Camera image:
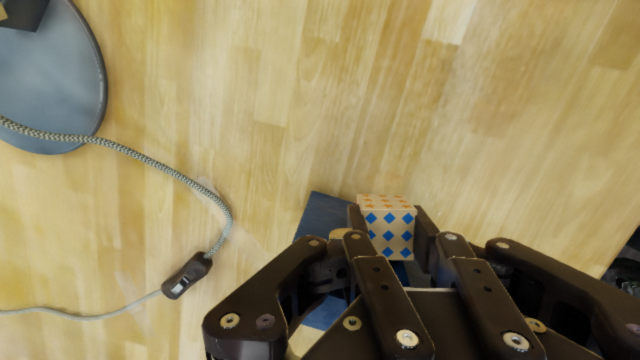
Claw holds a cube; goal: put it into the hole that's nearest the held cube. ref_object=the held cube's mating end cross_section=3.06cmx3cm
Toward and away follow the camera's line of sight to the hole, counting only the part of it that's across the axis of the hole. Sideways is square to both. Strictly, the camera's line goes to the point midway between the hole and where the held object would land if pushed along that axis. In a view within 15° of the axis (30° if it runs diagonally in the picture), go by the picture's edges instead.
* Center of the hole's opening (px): [379, 262]
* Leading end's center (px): [381, 249]
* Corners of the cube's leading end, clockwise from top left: [354, 238], [400, 239], [413, 262], [359, 260]
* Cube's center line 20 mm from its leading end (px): [384, 218]
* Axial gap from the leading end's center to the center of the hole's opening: 5.2 mm
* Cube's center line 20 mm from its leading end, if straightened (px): [393, 221]
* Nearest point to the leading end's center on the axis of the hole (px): [382, 255]
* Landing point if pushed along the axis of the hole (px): [378, 256]
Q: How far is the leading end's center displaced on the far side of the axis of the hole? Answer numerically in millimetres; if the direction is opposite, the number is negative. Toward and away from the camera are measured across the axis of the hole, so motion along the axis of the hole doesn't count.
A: +6.1
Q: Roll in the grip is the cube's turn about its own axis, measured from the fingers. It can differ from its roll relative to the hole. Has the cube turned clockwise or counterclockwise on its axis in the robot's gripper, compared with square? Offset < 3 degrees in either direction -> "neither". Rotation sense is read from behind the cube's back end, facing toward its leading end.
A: neither
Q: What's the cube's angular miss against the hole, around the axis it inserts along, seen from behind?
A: 4 degrees counterclockwise
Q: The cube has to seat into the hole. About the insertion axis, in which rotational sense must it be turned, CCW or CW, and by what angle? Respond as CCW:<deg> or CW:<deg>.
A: CW:4
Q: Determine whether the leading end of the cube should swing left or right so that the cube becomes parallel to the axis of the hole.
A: Left
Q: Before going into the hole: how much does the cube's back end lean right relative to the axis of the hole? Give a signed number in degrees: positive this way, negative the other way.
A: -16
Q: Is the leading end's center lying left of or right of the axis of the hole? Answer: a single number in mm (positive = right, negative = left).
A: -1.7
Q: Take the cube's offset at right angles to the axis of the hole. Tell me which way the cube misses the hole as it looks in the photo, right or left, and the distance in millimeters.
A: Left, 1.7 millimeters
